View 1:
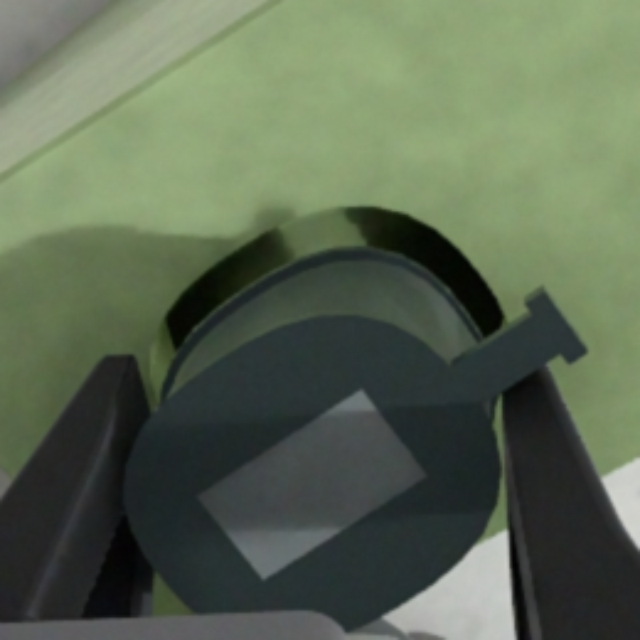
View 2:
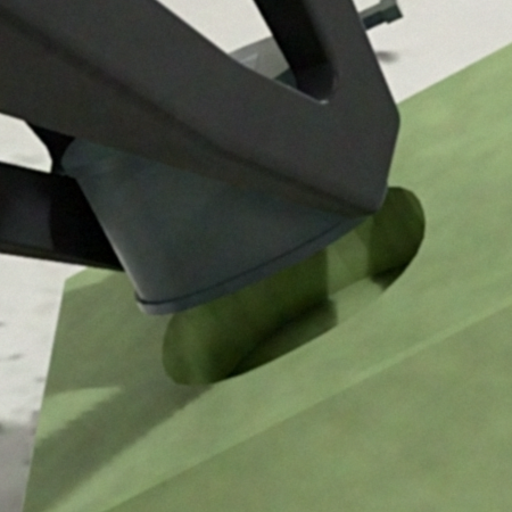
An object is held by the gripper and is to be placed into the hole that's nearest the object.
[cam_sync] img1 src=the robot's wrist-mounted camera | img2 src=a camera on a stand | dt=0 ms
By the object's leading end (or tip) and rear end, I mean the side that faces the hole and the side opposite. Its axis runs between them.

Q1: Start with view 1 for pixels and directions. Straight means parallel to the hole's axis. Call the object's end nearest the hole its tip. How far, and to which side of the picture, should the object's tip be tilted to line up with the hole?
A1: 3° to the left
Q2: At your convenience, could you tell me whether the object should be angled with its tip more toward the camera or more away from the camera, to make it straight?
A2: Toward
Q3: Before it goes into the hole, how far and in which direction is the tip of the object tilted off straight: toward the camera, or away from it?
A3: 9° away from the camera
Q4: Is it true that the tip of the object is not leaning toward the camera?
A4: Yes
